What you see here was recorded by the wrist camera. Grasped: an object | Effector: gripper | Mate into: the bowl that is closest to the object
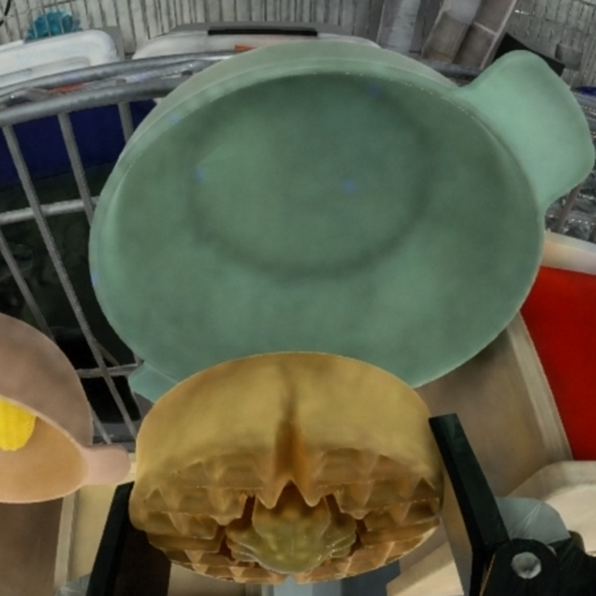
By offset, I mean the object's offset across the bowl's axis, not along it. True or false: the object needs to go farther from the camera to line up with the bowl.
False
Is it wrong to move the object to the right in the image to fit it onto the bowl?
No
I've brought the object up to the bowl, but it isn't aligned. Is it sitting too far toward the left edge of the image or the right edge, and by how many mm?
The left edge, 13.4 mm
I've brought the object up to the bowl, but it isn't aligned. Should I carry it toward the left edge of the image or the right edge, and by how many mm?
The right edge, 13.4 mm
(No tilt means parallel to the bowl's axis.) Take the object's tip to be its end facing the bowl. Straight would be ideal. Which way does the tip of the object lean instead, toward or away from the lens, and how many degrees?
Away from the lens, 9.2°
